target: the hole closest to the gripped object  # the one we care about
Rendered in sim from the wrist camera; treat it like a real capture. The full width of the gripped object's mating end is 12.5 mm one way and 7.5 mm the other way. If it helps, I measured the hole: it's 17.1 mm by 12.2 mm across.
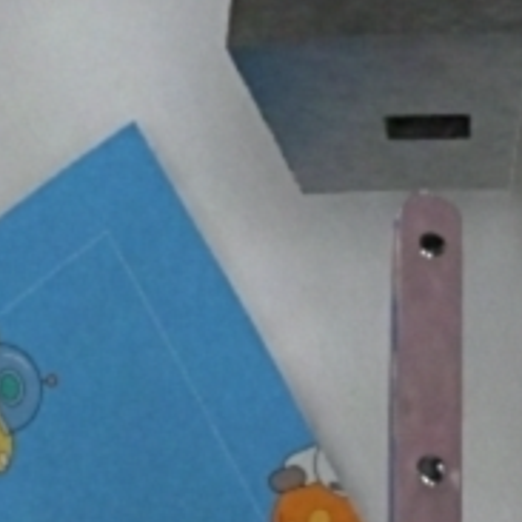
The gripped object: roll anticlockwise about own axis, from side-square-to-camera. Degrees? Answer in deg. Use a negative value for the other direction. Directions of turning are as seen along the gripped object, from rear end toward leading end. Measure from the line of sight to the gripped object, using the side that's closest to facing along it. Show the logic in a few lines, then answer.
Across its leading end, its midline runs from (406, 199) to (448, 207)
Square to the camera, that would run from (405, 203) to (449, 203)
So it's rolled about 19° clockwise
Answer: -19
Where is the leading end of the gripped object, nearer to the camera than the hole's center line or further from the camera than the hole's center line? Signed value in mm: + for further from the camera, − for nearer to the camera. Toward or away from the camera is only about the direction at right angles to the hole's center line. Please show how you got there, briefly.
Leading end at (427, 203), hole at (428, 127)
Gap along the axis ≈ 15.9 mm
Pushed straight in, it lands at (427, 134)
Its miss has a component of 7.3 px further from the camera
Scale that way ≈ 2.05 px/mm
Offset = 7.3 / 2.05 = 3.6 mm
Answer: 3.6
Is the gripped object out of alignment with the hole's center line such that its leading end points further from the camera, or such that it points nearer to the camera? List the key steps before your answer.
If it were straight, the gripped object would be seen about 69° from end-on
It's seen about 57° from end-on
Its rear end leans 69 - 57 = 12° nearer to the camera, so its leading end points further from the camera
Answer: further
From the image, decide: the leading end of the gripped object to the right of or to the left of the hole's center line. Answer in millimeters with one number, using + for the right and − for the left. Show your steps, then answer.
Leading end at (427, 203), hole at (428, 127)
Gap along the axis ≈ 15.9 mm
Pushed straight in, it lands at (427, 134)
Its miss has a component of 0.1 px to the left
Scale that way ≈ 4.99 px/mm
Offset = 0.1 / 4.99 = 0.0 mm
Answer: 0.0
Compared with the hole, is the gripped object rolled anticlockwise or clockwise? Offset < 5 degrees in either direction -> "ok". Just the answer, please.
clockwise
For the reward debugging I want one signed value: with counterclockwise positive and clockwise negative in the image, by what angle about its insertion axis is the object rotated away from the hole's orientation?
-21°
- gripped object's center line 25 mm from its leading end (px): (426, 311)
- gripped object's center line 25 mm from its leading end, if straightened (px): (426, 320)
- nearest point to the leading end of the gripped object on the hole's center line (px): (427, 197)
